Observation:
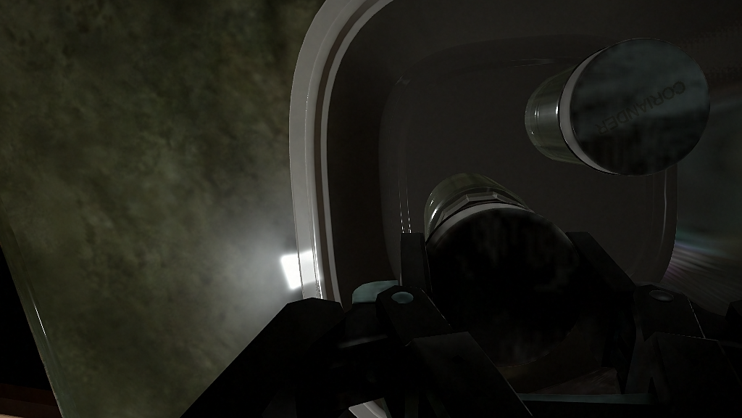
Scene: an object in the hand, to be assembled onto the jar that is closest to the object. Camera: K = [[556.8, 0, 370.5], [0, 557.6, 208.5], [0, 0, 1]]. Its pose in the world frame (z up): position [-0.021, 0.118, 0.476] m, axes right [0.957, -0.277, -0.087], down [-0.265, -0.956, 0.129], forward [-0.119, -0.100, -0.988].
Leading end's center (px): (493, 277)
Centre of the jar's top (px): (487, 249)
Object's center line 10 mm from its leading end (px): (500, 285)
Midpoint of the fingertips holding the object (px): (487, 261)
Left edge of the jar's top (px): (431, 248)
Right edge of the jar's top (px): (543, 250)
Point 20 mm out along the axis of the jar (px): (494, 262)
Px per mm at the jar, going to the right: 3.0
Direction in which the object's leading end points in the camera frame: [0.03, -0.10, 0.99]
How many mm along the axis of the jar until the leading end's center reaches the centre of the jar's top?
Hard to tell from nearly end-on: probably 21 to 41 mm. A side view would help.
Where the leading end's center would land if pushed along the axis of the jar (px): (482, 256)
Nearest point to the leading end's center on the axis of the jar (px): (499, 269)
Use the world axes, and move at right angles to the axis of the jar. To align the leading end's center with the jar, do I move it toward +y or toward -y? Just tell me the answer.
+y
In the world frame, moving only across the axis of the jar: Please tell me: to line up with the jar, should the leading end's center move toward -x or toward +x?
+x
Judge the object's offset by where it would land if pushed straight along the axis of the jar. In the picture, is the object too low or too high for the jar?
It's too low in the picture.
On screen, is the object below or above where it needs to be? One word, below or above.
below
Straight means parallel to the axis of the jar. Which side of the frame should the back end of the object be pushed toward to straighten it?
Left
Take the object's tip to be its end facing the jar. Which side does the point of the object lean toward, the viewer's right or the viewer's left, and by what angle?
The viewer's left, 3°
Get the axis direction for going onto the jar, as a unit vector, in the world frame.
[0.00, 0.00, -1.00]
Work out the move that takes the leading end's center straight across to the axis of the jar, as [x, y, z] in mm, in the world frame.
[2.2, 1.9, 0.0]
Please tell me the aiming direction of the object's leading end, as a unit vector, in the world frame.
[-0.06, -0.02, -1.00]
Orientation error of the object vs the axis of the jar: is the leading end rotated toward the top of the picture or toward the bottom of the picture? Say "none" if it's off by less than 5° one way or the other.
none
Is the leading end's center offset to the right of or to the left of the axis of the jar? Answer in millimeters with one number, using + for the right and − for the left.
-1.6
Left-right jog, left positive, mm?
-1.6 mm
